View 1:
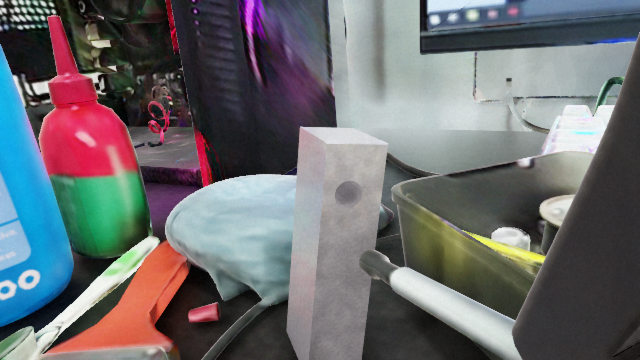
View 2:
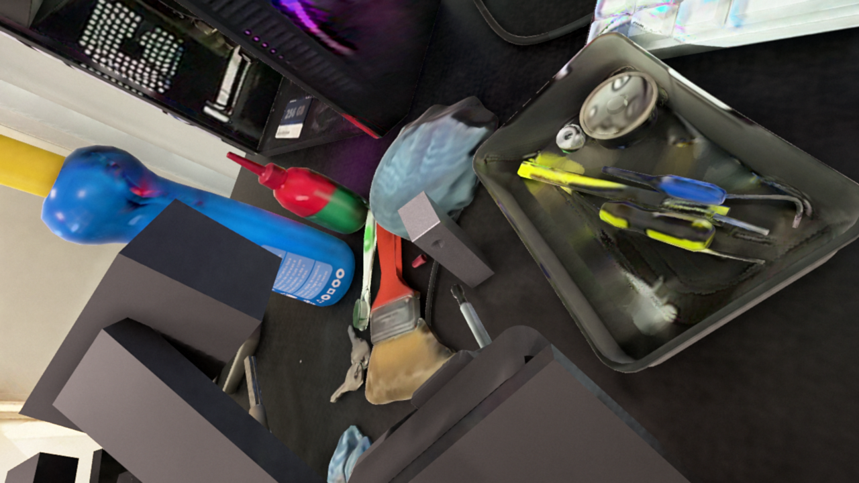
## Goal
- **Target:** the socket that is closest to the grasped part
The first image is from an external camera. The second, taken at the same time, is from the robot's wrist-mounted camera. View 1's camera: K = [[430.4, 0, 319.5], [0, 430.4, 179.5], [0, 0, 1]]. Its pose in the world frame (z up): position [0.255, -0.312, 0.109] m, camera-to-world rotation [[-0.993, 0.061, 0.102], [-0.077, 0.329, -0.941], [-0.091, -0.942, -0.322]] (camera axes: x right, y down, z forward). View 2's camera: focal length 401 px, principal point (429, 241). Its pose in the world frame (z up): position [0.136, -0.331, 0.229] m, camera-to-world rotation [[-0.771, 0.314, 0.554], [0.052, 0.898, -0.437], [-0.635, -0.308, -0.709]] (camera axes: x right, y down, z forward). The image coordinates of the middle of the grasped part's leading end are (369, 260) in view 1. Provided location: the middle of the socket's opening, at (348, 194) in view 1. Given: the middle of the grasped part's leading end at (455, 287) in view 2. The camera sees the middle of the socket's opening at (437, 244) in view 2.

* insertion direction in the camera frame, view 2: [-0.35, -0.70, 0.62]
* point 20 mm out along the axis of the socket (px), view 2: (451, 271)
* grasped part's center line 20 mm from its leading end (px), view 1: (419, 289)
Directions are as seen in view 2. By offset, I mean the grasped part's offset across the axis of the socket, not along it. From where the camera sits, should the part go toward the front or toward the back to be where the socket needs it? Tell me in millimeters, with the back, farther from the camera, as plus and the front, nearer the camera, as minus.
-9.2 mm
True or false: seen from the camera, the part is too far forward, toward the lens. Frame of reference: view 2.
False
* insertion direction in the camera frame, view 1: [-0.32, -0.28, 0.91]
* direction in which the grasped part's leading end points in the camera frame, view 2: [-0.31, -0.58, 0.75]
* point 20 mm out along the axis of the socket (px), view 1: (379, 219)
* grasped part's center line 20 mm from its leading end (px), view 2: (469, 313)
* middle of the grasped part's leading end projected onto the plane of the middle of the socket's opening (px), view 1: (332, 222)
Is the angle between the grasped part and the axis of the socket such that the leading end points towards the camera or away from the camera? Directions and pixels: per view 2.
away
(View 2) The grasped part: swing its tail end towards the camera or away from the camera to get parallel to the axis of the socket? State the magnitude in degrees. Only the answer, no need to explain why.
10.5° away
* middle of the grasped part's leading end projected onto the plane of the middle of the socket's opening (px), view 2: (439, 254)
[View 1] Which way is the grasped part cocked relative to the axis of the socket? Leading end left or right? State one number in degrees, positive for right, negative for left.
-4.6
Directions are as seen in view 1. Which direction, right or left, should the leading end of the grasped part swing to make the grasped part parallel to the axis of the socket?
right
